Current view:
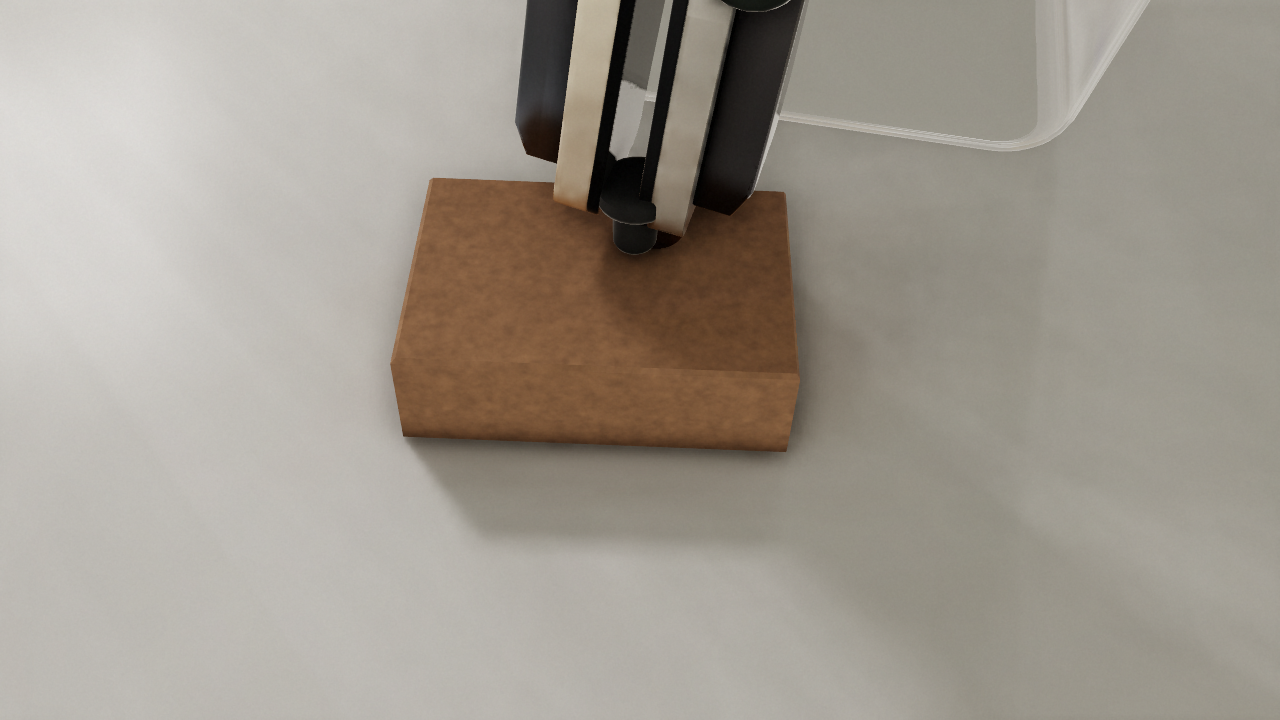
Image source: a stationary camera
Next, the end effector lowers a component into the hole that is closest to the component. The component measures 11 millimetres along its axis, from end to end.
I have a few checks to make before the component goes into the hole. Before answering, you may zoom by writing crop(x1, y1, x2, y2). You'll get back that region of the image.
crop(550, 170, 710, 330)
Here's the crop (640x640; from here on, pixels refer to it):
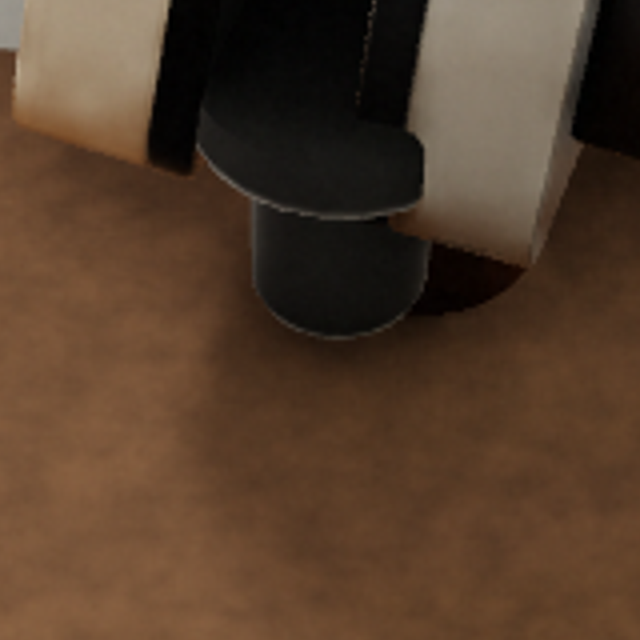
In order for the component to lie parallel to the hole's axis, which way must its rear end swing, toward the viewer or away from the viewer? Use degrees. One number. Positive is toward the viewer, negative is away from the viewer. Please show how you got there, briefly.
If it were straight, the component would be seen about 47° from end-on
It's seen about 46° from end-on
Its rear end leans 47 - 46 = 1° toward the viewer, so its lower end points away from the viewer
So: -1
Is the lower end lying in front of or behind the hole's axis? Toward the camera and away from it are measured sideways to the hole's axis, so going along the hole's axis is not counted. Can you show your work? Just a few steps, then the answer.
Lower end at (339, 288), hole at (414, 226)
Gap along the axis ≈ 0.6 mm
Pushed straight in, it lands at (338, 300)
Its miss has a component of 77.1 px toward the viewer
Scale that way ≈ 19.85 px/mm
Offset = 77.1 / 19.85 = 3.9 mm
So: in front
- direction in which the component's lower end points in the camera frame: [-0.02, 0.65, 0.76]
